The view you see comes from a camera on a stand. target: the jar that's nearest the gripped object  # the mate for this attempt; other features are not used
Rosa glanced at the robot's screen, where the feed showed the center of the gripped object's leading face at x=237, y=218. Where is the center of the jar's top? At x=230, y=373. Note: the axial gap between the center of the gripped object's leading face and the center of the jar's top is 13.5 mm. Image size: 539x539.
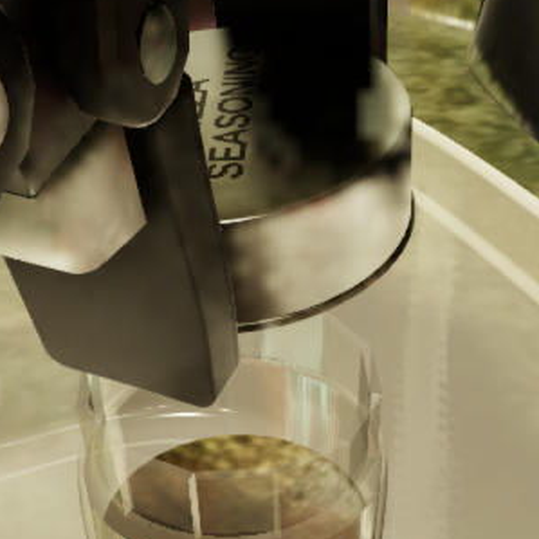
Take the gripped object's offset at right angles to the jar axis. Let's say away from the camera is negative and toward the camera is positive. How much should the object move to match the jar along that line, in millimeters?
+14.2 mm

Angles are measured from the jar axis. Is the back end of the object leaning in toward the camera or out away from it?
toward

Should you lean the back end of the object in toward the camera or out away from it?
away

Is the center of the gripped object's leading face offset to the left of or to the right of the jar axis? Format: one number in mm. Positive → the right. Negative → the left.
1.5

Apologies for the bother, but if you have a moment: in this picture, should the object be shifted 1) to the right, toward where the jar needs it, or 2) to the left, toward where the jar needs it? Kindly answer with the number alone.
2

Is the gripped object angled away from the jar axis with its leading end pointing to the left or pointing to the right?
Right

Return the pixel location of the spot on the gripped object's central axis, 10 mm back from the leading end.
x=224, y=146

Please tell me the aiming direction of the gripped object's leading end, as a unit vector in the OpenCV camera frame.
[0.06, 0.64, 0.77]

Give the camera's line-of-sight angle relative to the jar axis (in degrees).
53

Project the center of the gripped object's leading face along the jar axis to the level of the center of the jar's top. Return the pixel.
x=240, y=310
